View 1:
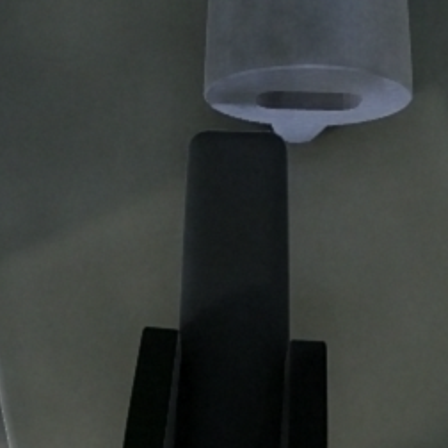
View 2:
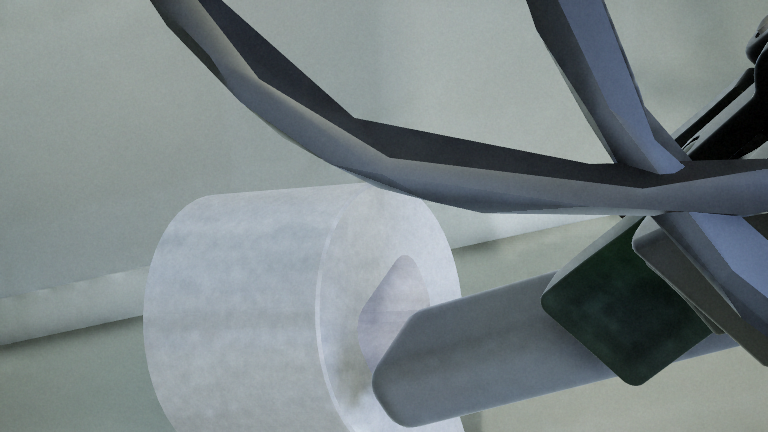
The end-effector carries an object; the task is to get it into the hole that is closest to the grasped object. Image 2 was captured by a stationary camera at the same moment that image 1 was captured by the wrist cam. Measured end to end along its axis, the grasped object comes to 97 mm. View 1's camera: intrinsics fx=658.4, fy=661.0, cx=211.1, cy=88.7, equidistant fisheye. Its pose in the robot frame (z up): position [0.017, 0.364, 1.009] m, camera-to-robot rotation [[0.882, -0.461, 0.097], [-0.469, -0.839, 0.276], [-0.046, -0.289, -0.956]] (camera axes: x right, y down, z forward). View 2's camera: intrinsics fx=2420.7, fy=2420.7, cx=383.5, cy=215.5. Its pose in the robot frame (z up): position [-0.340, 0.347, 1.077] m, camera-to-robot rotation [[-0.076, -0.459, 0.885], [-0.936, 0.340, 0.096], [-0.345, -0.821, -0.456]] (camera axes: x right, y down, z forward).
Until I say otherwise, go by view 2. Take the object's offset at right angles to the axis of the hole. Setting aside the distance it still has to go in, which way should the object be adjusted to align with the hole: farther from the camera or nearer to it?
Farther

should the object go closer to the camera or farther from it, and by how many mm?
farther from the camera, 13.9 mm

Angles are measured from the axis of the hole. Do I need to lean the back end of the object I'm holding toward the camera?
No.
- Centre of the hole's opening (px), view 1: (308, 101)
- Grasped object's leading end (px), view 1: (237, 135)
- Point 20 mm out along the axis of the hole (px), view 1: (307, 182)
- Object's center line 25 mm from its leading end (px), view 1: (236, 235)
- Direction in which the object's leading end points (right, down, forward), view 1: [0.03, -0.87, 0.49]
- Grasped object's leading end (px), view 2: (398, 372)
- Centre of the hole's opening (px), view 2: (394, 318)
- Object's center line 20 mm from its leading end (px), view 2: (486, 349)
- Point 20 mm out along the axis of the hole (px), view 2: (487, 314)
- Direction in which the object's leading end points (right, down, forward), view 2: [-0.76, 0.25, 0.60]
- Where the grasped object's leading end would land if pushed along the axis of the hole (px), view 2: (356, 374)
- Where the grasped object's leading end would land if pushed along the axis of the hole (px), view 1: (239, 99)

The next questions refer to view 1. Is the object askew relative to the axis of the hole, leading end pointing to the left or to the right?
Left
